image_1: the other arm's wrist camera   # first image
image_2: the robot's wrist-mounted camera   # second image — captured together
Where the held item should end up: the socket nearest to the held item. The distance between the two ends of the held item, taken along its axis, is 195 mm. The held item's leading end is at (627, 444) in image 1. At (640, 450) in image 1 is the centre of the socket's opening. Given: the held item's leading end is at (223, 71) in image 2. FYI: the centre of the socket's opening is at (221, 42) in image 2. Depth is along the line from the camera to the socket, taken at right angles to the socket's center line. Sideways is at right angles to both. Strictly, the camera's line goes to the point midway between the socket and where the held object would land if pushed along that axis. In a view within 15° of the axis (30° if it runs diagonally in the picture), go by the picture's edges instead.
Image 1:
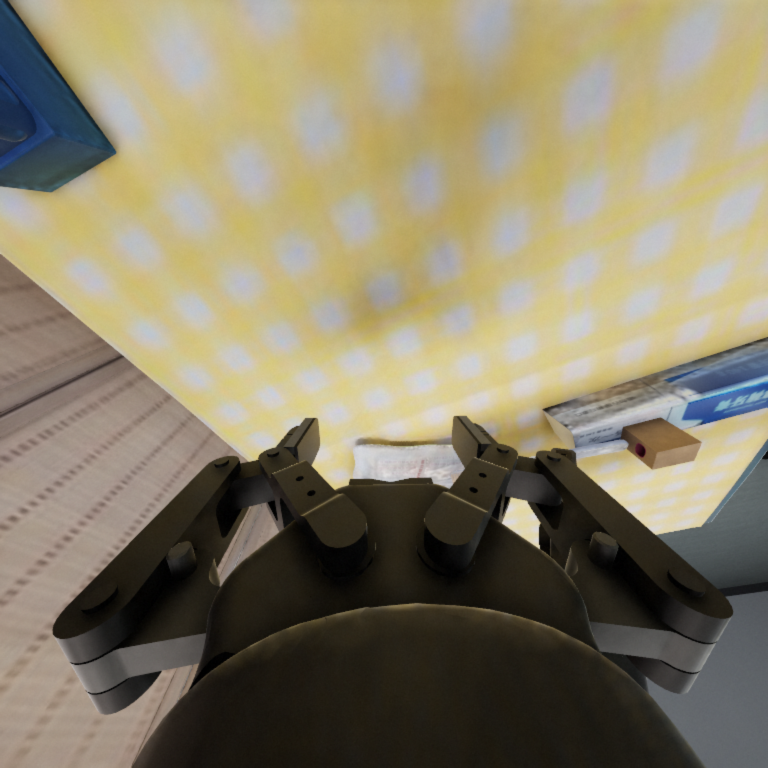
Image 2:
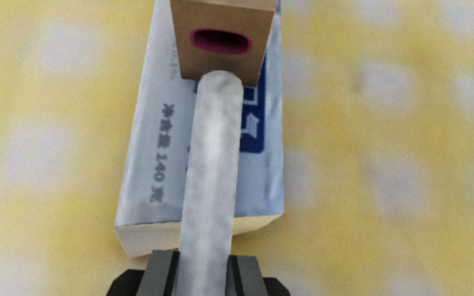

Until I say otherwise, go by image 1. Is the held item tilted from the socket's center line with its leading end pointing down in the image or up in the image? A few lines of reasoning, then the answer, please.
Leading end at (627, 444)
50 mm back along its center line: (575, 452)
If it were straight, that would be at (578, 455)
The difference has a component of 4.0 px up in the image
At about 1.03 px/mm, that's 4.0 / 1.03 = 3.9 mm
Its rear end leans asin(3.9 / 50) = 4° that way, so its leading end points down in the image
=> Down
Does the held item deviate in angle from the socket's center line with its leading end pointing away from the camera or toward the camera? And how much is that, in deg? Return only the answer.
Toward, 2 deg
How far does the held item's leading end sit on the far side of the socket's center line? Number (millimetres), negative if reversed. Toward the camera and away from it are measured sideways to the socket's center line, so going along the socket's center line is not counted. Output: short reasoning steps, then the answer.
Image 1: leading end at (627, 444), socket at (640, 450)
Image 2: leading end at (223, 71), socket at (221, 42)
Let g be the gap along the axis, d the offset away from image 1's camera, and s the offset downward in image 1
s ≈ -8.6 mm
In image 1 it looks 5.8 mm out along the axis: 0.86 g + 0.51 d + 0.01 s = 5.8
In image 2 it looks 1.8 mm across the axis (right is positive): 0.86 d + 0.51 s = 1.8
Solving: g = 2.6 mm, d = 7.2 mm
=> 7.2
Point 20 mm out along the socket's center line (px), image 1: (619, 455)
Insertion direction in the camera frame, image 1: [0.93, -0.31, -0.18]
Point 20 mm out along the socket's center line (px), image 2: (213, 103)
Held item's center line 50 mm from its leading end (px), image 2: (202, 233)
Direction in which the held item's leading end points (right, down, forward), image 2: [0.10, -0.96, 0.28]
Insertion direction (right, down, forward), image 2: [0.09, -0.93, 0.36]
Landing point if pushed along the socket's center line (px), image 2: (223, 65)
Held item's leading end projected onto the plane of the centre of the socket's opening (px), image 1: (630, 443)
